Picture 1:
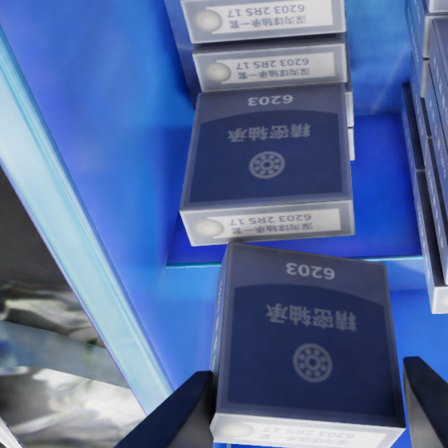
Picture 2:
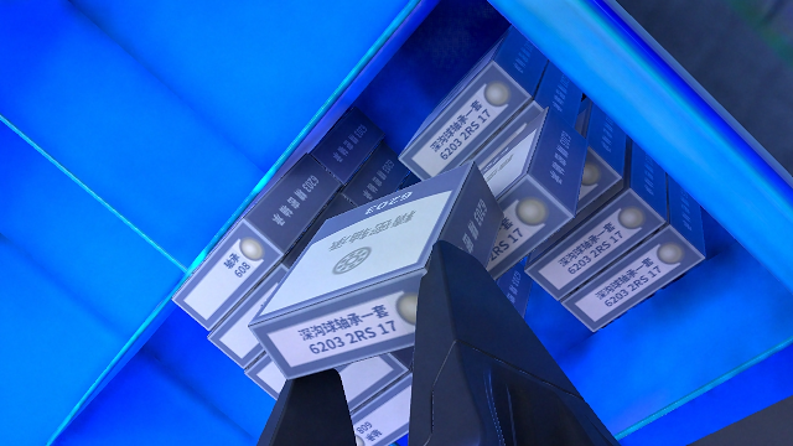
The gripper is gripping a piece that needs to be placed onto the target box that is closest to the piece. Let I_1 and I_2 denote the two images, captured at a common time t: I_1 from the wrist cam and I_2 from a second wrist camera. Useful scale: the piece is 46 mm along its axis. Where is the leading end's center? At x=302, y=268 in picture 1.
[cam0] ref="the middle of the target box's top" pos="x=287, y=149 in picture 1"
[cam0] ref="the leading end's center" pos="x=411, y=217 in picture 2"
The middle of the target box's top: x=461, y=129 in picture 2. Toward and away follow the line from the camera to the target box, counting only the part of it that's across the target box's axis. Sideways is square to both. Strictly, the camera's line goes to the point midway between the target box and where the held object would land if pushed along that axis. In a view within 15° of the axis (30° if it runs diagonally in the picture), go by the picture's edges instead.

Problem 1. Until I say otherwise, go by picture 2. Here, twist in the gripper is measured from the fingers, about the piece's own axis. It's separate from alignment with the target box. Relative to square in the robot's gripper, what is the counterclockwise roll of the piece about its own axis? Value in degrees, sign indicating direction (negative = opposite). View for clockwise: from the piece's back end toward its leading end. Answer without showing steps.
-20
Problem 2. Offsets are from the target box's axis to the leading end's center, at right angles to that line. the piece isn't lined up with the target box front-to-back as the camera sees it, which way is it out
back, away from the camera
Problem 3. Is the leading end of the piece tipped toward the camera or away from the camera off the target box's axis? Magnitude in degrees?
1 degree toward
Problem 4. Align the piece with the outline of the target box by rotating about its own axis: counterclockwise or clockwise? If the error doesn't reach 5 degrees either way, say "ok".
counterclockwise
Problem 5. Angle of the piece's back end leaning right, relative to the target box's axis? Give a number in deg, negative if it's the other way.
+1
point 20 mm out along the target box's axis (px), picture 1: x=286, y=197
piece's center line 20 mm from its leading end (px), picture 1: x=303, y=333
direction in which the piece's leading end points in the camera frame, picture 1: [-0.04, -0.66, 0.75]
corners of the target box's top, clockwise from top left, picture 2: x=492, y=57, x=534, y=97, x=433, y=193, x=395, y=158
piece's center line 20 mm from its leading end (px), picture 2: x=387, y=260
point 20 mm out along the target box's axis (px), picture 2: x=445, y=156
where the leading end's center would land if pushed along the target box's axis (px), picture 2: x=453, y=143
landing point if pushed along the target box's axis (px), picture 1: x=301, y=145
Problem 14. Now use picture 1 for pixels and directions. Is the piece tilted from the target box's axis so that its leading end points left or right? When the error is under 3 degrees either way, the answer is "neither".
neither
